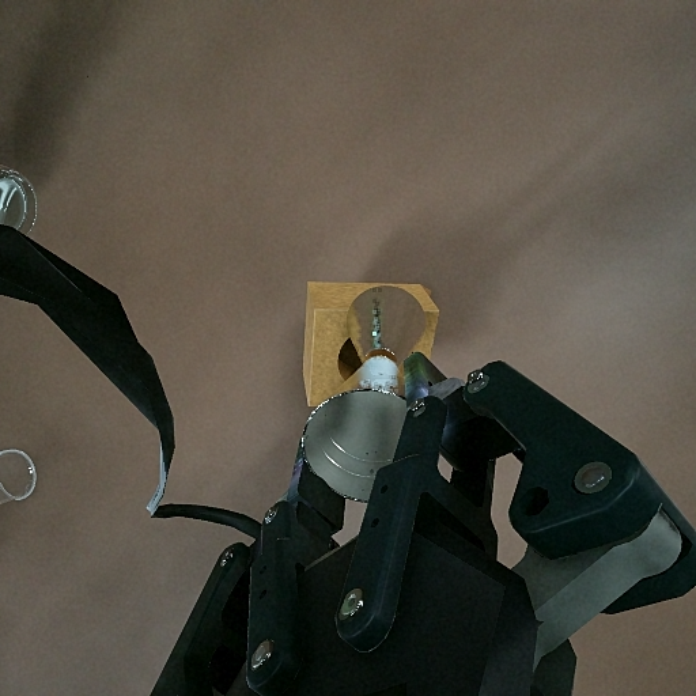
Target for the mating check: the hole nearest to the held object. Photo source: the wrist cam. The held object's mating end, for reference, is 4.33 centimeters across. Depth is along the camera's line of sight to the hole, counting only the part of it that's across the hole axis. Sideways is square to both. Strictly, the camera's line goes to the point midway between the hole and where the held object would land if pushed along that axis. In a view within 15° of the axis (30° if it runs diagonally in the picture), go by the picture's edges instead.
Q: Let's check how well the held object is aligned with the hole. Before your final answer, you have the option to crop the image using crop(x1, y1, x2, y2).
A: crop(250, 200, 590, 540)
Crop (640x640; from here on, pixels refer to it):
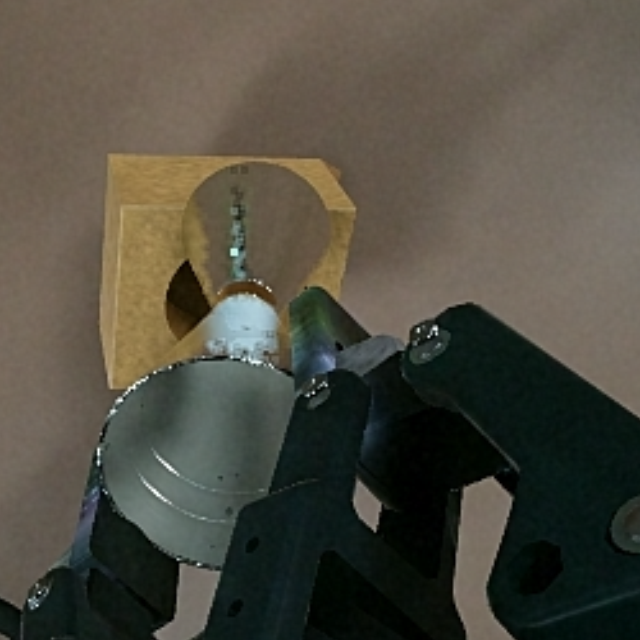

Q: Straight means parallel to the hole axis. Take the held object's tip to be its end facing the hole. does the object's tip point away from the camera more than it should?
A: yes

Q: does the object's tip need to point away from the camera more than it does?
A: no

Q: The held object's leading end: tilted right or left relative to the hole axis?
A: right

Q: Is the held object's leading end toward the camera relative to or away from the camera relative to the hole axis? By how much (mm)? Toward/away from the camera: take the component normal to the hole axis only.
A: toward, 23.6 mm

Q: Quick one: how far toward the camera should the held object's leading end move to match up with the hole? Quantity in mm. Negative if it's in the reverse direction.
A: -23.6

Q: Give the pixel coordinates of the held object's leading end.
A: x=255, y=232

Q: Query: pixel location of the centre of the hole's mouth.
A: x=236, y=300

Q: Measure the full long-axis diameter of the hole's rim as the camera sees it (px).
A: 145 px

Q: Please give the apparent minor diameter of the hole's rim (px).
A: 120 px

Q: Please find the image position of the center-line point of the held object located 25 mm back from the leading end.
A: x=251, y=267

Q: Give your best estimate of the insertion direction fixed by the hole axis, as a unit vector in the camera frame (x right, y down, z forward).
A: [-0.16, -0.49, 0.86]

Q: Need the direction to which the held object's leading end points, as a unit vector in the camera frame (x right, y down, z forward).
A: [0.11, -0.42, 0.90]

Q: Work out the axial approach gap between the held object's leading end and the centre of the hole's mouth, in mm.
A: 7.1 mm

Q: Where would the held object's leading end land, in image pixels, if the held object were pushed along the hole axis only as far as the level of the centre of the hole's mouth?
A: x=250, y=221

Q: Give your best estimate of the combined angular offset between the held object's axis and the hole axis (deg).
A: 17 deg
